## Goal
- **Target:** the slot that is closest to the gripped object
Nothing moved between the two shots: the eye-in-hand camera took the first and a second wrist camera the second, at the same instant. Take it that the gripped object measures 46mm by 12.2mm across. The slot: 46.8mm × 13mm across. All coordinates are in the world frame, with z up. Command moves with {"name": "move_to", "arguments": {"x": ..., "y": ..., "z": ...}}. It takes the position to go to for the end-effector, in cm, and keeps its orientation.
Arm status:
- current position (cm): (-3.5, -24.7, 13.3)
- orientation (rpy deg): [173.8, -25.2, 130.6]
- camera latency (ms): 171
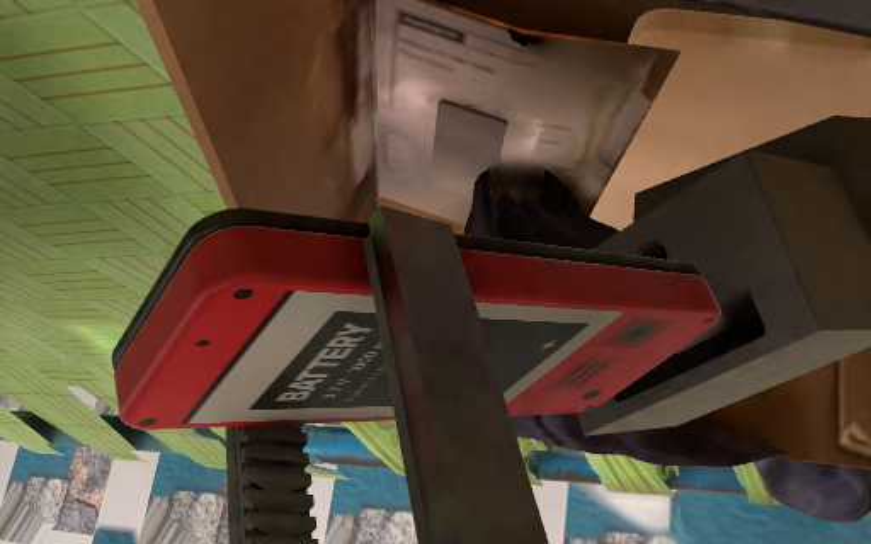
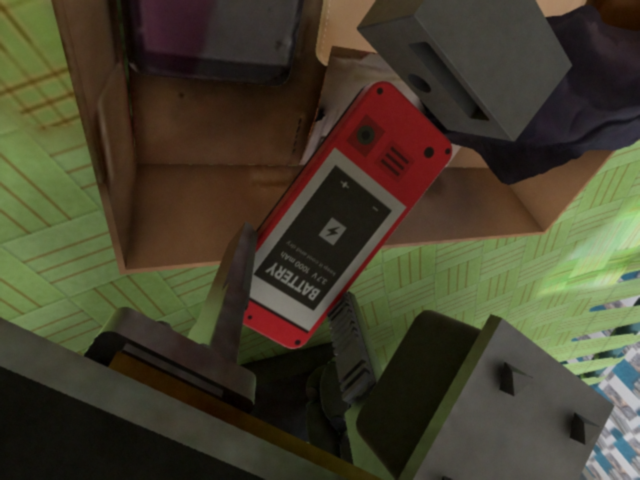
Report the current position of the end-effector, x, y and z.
(-3.5, -24.7, 13.3)
